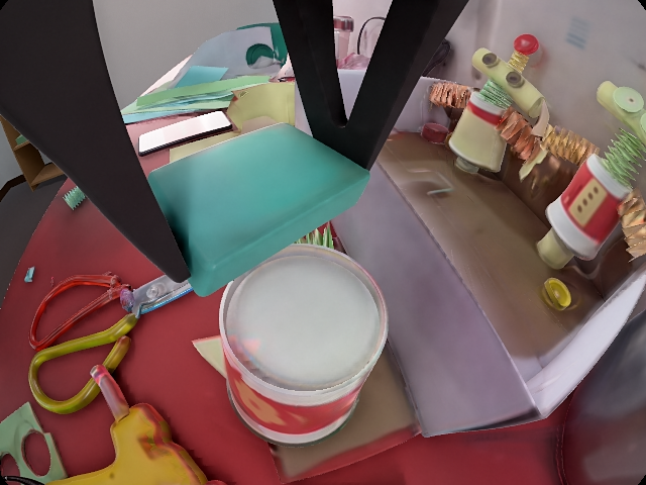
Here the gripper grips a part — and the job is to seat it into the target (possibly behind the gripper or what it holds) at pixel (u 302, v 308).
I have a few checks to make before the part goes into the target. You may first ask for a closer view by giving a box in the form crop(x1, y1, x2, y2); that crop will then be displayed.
crop(30, 120, 390, 480)
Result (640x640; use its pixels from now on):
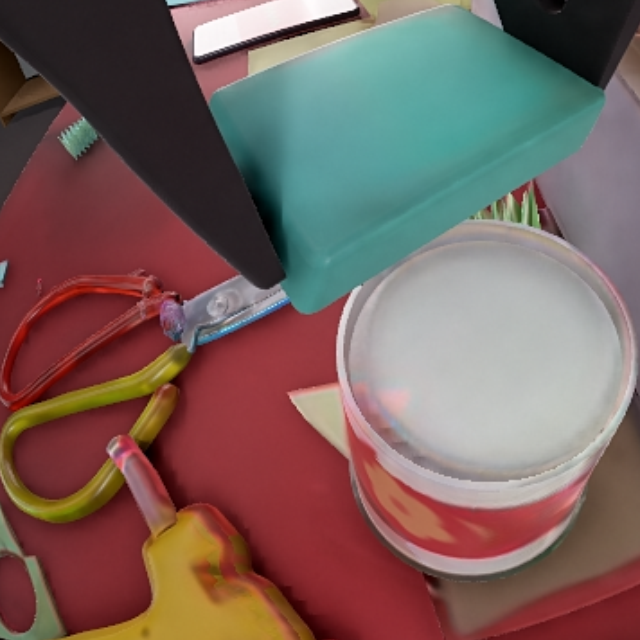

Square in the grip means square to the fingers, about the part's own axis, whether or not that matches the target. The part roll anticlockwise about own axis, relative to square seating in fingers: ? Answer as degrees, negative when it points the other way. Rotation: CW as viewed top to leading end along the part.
1

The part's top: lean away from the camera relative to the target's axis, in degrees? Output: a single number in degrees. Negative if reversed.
-2

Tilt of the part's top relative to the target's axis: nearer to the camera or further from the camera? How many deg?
nearer, 2°

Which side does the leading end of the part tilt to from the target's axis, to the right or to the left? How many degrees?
left, 1°

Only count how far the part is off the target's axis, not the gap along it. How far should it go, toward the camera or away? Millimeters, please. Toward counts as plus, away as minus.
+16.9 mm

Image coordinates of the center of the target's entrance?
(484, 335)

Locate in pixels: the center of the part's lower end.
(381, 141)

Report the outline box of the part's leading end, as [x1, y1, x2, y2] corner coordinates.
[202, 43, 591, 325]

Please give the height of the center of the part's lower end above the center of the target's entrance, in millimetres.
29.9 mm

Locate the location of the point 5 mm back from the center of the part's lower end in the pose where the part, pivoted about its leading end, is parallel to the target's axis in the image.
(377, 113)

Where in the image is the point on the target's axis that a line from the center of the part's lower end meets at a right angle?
(484, 214)

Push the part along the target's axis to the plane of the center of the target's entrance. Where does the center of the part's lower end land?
(404, 266)
